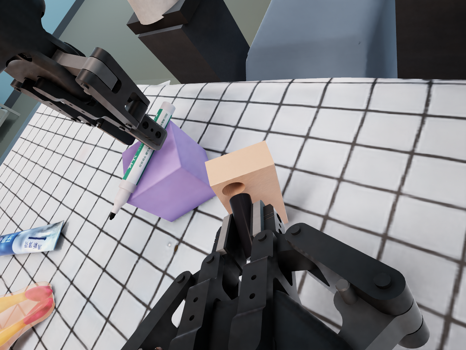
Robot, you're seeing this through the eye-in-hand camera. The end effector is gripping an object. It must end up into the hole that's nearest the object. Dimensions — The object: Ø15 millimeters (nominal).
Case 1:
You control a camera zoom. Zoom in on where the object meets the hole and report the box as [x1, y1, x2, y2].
[180, 170, 280, 270]
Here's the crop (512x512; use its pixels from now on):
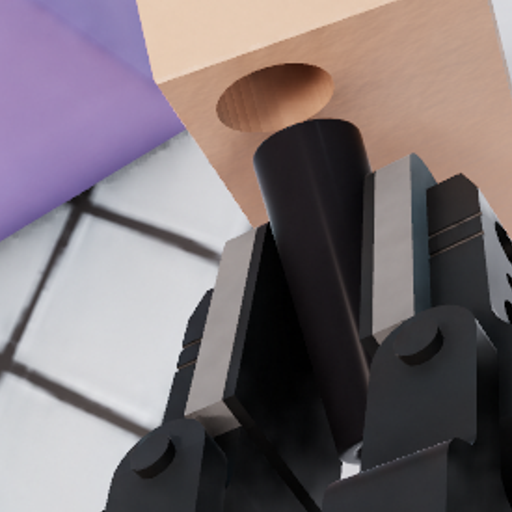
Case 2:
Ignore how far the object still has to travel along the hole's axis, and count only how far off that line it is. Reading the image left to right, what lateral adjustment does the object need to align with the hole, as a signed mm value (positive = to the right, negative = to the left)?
-2.2 mm
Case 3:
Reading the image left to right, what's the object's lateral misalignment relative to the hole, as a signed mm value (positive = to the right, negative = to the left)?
+2.2 mm
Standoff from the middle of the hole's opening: 5.2 mm
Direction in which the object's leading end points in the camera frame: [-0.24, -0.81, 0.54]
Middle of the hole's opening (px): [275, 98]
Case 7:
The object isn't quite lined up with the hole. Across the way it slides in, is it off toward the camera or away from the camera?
away
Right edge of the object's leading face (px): [360, 131]
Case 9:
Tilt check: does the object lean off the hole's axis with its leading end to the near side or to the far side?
Near side
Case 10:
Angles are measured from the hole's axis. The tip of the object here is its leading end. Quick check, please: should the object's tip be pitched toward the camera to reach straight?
No
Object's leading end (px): [306, 147]
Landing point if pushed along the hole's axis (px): [297, 114]
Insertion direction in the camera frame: [-0.23, -0.79, 0.57]
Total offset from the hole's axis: 6.0 mm
